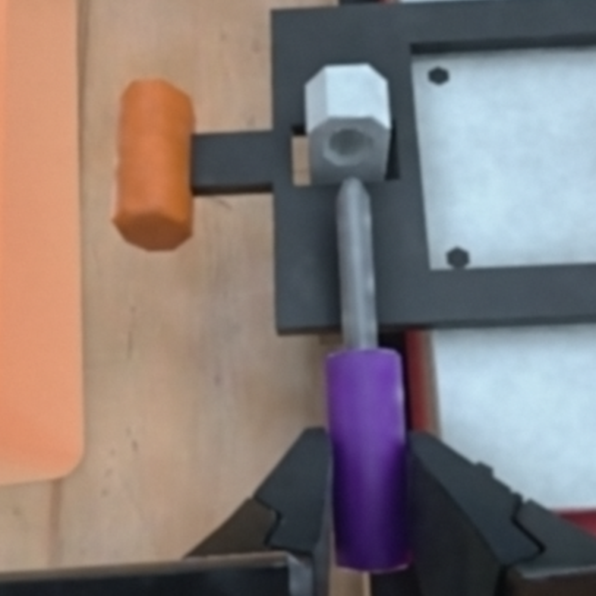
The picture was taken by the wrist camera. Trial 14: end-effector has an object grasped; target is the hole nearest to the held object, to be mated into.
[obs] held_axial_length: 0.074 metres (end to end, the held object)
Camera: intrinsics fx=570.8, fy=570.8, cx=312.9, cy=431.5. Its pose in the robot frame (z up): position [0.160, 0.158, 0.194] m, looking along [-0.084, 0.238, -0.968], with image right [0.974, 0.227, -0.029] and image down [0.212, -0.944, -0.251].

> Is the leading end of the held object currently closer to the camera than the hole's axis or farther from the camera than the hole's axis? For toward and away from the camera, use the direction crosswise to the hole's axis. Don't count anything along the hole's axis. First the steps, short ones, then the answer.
Leading end at [351, 180], hole at [348, 147]
Gap along the axis ≈ 8.9 mm
Pushed straight in, it lands at [349, 141]
Its miss has a component of 5.9 px closer to the camera
Scale that way ≈ 3.66 px/mm
Offset = 5.9 / 3.66 = 1.6 mm
So: Closer

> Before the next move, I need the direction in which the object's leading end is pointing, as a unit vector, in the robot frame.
[-0.26, 0.94, 0.21]

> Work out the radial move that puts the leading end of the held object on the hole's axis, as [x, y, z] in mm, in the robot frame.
[-0.2, 0.0, -1.6]

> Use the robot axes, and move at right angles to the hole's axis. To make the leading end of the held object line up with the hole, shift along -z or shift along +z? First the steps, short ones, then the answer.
Move right ≈ -0.3 mm, along [0.96, 0.26, 0.07]
Move farther from the camera ≈ 1.6 mm, along [0.07, 0.03, -1.00]
z: -0.3 × 0.07 + 1.6 × -1.0 = -1.6 mm
So: -z

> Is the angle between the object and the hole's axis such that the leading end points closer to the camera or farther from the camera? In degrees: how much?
Closer, 11°

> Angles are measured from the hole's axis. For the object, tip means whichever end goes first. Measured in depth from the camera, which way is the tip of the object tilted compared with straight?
Toward the camera

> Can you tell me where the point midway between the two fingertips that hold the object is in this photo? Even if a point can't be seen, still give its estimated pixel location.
[364, 454]

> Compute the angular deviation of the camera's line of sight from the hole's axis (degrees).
50°

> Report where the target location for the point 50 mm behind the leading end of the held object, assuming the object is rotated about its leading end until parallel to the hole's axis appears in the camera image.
[365, 430]

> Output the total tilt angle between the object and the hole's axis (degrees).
11°
